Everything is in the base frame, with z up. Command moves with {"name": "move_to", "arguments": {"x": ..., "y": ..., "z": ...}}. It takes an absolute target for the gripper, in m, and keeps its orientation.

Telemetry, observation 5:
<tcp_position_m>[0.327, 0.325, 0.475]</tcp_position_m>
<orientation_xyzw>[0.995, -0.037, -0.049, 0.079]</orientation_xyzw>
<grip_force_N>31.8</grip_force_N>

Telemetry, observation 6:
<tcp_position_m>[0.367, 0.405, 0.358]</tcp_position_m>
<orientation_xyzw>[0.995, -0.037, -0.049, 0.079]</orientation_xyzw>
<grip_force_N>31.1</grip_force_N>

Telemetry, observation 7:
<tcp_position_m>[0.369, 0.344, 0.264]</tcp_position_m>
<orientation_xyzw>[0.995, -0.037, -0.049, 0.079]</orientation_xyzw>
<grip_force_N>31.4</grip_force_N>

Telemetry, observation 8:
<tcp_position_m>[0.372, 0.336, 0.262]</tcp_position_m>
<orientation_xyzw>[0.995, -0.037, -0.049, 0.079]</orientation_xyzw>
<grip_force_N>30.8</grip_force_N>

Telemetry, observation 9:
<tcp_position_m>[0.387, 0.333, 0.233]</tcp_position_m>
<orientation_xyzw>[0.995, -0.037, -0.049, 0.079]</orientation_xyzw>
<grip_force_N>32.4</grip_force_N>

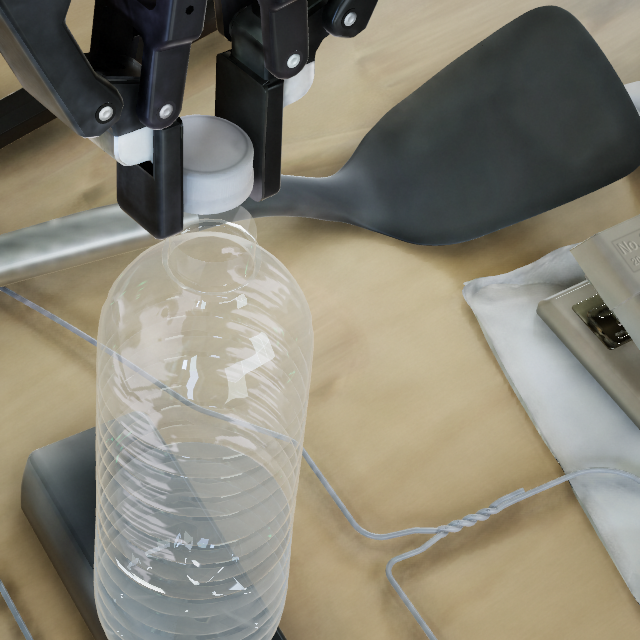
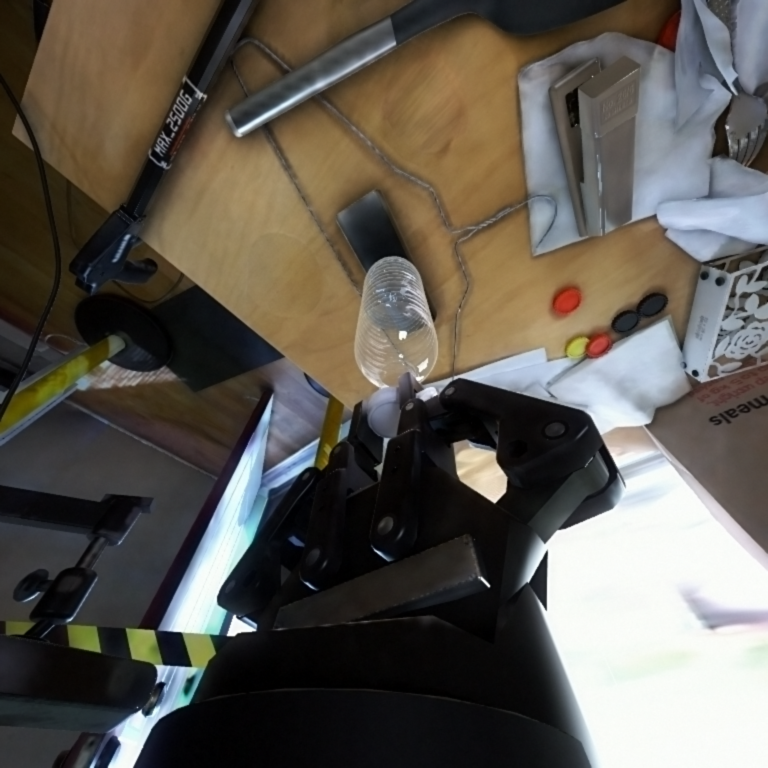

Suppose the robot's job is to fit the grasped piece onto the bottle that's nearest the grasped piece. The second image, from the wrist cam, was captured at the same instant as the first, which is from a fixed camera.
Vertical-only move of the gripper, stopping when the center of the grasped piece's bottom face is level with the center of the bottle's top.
{"name": "move_to", "arguments": {"x": 0.387, "y": 0.333, "z": 0.205}}
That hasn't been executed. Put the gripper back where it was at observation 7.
{"name": "move_to", "arguments": {"x": 0.369, "y": 0.344, "z": 0.264}}
